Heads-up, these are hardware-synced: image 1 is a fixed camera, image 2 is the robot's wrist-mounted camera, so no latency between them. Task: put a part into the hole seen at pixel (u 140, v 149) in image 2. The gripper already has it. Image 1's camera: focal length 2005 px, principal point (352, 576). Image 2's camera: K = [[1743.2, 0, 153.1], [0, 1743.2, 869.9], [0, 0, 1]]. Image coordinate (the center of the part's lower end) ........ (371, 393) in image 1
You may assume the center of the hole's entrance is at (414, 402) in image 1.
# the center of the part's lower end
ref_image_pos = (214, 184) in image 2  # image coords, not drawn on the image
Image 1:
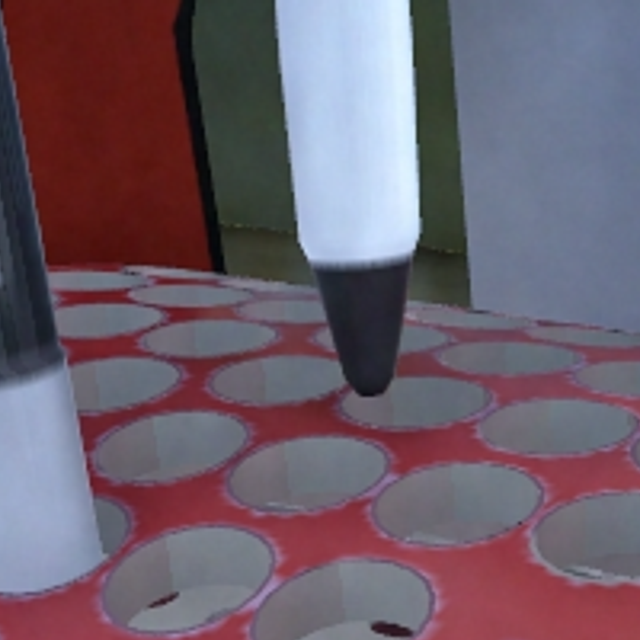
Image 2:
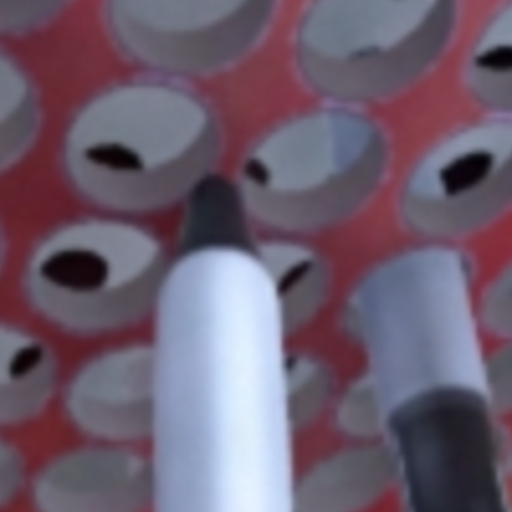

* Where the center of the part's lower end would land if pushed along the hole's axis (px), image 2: (210, 161)
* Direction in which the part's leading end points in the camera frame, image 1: [0.08, 0.95, 0.30]
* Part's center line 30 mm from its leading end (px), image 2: (221, 460)
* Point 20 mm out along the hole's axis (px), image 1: (398, 177)
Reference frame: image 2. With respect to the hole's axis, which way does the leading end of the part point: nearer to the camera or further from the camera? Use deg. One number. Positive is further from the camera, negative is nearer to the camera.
-1
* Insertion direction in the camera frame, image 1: [0.08, 0.91, 0.40]
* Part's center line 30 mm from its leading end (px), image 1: (344, 30)
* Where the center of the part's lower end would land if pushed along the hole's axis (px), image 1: (373, 425)
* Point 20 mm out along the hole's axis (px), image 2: (166, 320)
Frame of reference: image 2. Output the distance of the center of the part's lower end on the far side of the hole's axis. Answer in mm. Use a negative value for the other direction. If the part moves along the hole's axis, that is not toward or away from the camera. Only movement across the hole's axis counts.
3
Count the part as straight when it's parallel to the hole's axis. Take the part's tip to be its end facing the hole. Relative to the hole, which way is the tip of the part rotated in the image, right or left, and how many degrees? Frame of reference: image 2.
Right, 6 degrees
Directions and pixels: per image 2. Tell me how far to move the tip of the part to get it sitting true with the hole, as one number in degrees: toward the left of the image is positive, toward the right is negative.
6°
